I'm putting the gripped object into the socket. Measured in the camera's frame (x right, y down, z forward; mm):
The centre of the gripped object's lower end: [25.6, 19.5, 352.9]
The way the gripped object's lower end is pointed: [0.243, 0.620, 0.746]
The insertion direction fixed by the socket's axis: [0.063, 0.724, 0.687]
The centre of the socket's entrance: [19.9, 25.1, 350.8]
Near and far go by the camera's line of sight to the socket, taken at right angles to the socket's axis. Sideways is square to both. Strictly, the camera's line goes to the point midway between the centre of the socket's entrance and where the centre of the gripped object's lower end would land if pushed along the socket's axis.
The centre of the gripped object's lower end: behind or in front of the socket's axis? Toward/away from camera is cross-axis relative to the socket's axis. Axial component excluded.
Behind
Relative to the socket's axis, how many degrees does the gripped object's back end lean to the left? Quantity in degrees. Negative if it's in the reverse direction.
10
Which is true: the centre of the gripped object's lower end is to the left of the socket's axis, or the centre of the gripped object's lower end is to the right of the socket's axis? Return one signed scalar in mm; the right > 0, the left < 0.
5.7
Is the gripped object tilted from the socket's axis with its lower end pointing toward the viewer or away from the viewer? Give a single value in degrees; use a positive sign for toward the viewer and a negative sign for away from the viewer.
-7
